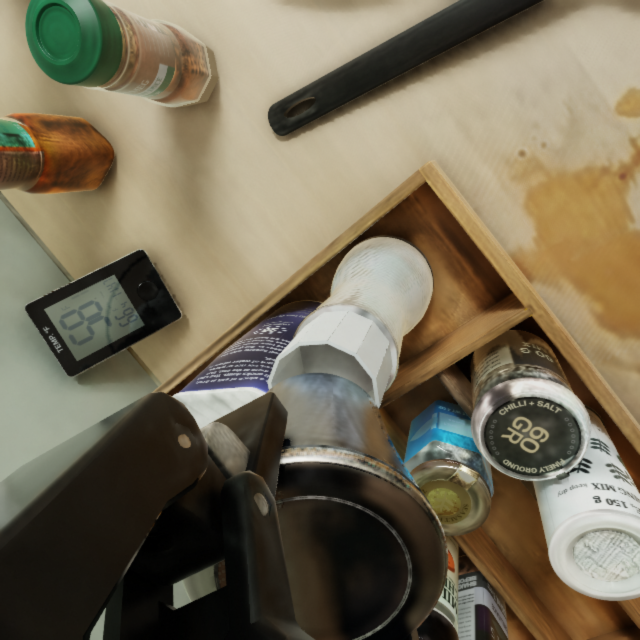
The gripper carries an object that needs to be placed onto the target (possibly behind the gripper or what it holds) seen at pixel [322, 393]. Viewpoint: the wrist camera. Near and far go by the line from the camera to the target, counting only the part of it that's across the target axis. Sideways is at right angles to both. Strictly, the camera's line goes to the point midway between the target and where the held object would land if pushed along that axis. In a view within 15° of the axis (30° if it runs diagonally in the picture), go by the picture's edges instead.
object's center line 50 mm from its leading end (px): [313, 539]
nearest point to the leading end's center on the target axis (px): [317, 402]
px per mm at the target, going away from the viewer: 2.4
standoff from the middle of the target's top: 0.0064 m
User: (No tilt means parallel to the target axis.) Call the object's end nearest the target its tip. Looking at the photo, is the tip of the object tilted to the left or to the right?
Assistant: To the left.
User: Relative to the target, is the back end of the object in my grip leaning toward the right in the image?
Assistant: Yes
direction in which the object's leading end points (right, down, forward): [0.01, -0.33, 0.94]
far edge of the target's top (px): [299, 435]
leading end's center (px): [317, 432]
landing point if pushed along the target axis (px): [321, 423]
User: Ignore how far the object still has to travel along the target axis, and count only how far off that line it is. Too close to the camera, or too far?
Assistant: Too far.
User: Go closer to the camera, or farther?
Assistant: Closer.
